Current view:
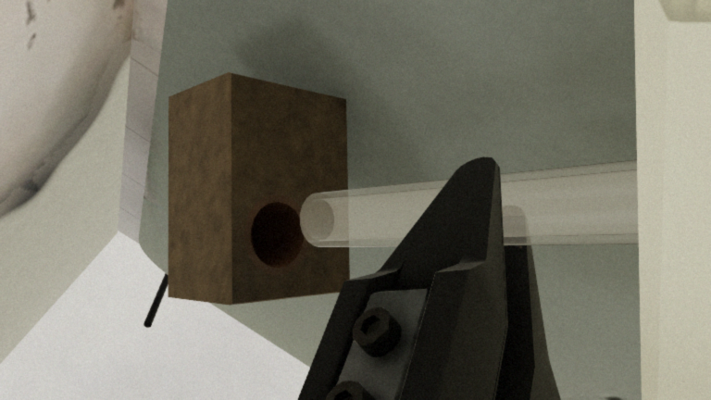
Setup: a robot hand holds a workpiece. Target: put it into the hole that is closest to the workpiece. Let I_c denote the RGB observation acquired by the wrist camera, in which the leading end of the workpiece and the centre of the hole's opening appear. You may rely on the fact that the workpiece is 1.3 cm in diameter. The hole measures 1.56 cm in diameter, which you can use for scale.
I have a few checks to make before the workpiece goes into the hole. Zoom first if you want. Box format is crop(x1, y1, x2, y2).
crop(210, 70, 460, 320)
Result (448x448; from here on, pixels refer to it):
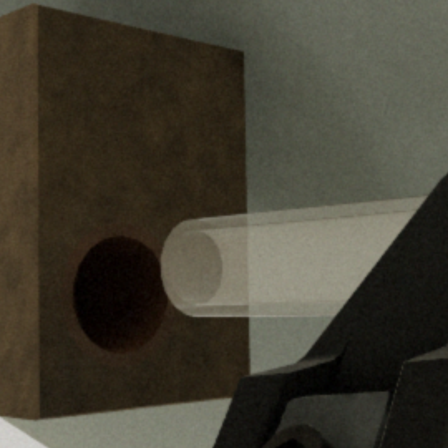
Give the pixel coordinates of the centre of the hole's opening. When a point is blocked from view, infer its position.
(122, 294)
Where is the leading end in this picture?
(196, 267)
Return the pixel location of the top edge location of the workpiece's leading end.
(194, 218)
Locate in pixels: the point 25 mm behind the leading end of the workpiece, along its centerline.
(349, 259)
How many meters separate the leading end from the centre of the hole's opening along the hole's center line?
0.0072 m
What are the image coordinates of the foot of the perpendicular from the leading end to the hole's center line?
(156, 293)
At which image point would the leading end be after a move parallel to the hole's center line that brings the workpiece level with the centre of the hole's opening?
(162, 269)
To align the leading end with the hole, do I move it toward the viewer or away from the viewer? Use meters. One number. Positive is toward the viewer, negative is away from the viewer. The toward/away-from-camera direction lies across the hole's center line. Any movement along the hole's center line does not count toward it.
0.0069
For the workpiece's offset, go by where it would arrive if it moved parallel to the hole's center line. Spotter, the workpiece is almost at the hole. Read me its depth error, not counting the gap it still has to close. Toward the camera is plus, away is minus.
-6.9 mm
